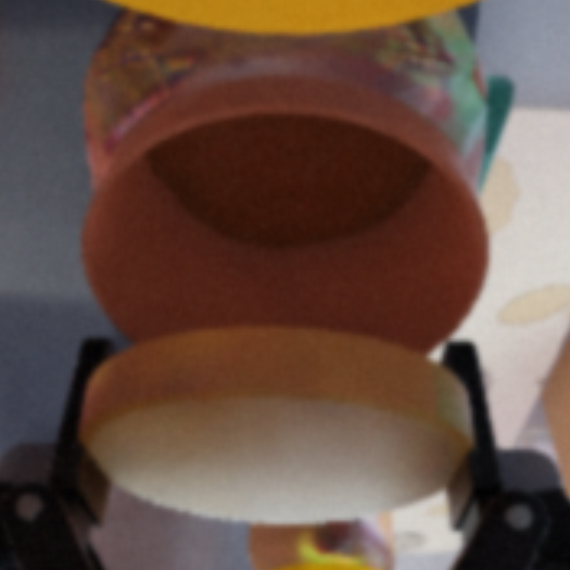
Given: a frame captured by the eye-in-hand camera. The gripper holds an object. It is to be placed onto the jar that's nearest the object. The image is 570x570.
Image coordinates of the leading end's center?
x=277, y=424
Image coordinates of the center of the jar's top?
x=284, y=280
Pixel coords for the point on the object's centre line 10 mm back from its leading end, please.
x=275, y=468
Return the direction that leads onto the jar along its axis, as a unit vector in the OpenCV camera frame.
[0.01, -0.56, 0.83]
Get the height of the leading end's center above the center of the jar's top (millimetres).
9
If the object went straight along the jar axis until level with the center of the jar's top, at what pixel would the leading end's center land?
x=278, y=388
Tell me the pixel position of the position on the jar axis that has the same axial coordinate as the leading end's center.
x=283, y=319
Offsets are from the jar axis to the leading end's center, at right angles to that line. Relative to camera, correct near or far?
Near
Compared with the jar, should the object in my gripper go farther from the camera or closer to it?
It should go closer to the camera.
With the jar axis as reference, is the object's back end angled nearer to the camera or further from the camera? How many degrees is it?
8° further
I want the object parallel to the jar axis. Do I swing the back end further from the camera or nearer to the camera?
Nearer
